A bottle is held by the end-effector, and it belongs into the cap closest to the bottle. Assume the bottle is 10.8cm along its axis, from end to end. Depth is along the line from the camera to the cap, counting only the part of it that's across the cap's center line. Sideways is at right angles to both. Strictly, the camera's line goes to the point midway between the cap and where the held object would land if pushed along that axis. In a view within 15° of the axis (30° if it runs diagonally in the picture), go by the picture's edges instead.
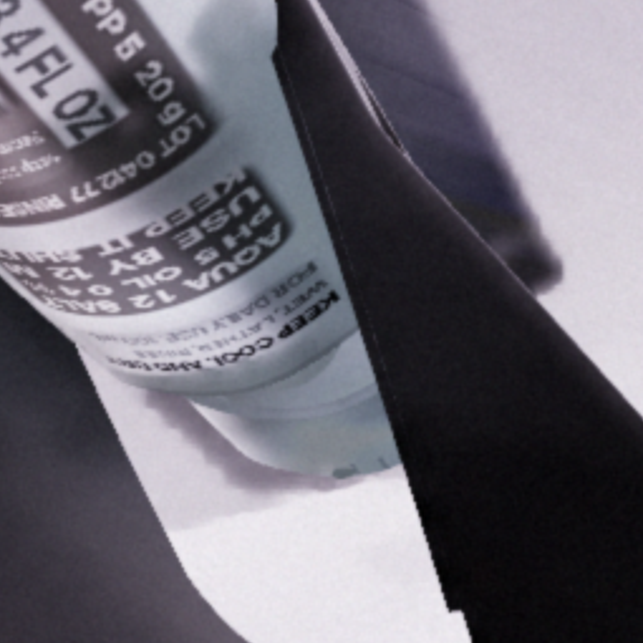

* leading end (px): (286, 332)
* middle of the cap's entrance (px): (319, 320)
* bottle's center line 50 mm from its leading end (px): (103, 118)
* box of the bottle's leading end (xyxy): [228, 277, 346, 391]
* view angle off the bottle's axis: 37 degrees
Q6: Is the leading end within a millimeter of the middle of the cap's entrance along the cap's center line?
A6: yes
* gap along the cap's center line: 0 mm
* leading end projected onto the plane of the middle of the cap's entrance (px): (287, 334)
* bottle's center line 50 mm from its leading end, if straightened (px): (111, 107)
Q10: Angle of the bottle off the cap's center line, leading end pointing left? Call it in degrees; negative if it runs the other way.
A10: -2
